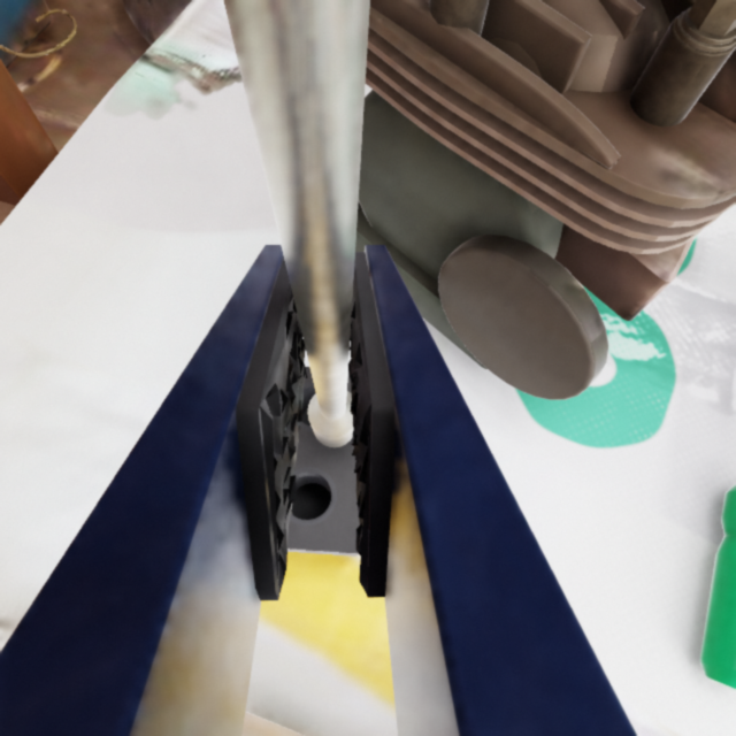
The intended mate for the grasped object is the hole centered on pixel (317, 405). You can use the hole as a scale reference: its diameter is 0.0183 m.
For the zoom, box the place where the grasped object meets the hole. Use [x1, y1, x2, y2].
[250, 330, 420, 500]
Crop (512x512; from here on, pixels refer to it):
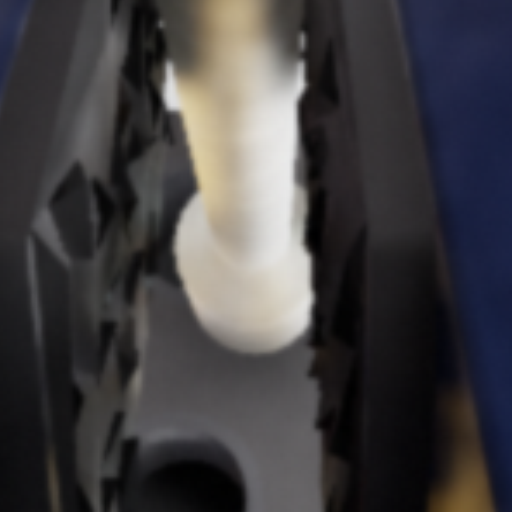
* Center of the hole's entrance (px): (204, 228)
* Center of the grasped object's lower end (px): (255, 290)
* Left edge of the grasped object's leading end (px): (192, 298)
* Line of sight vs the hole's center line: 18°
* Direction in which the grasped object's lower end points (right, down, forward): [-0.04, 0.25, 0.97]
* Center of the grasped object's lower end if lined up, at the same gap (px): (201, 213)
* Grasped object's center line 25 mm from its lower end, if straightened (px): (252, 232)
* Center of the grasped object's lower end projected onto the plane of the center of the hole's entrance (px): (256, 302)
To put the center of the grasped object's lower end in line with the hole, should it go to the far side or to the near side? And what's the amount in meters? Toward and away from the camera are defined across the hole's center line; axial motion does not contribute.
0.0114 m to the far side
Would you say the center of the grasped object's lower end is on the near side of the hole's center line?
Yes
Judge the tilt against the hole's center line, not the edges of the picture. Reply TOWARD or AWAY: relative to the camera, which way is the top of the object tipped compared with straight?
TOWARD
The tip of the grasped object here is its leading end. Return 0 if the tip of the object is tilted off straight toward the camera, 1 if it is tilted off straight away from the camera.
1
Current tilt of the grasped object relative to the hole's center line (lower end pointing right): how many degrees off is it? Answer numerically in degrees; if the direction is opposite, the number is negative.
+1
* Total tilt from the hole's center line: 8°
